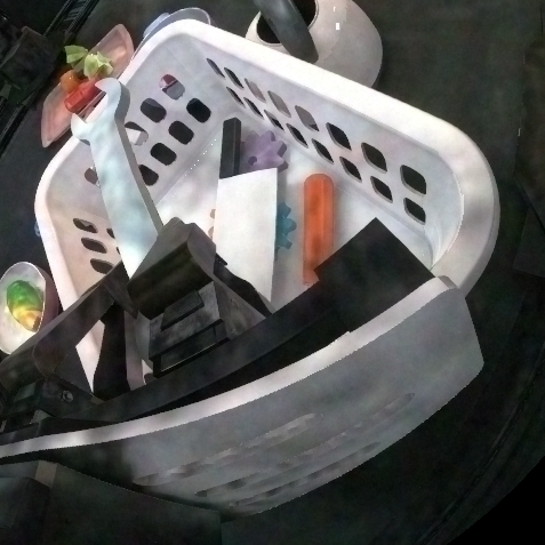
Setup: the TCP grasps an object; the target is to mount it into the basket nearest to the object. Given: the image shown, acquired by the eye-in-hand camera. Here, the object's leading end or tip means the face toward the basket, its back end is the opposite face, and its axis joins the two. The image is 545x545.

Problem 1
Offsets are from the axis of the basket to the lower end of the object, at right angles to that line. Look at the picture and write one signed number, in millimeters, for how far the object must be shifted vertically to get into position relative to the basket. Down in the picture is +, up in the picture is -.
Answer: -8 mm

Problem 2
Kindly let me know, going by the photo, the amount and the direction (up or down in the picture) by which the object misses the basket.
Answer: Down, 8 mm

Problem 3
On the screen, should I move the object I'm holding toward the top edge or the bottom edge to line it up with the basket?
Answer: top

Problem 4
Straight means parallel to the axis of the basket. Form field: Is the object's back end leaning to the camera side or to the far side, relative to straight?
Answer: The back end leans 4° to the camera side.
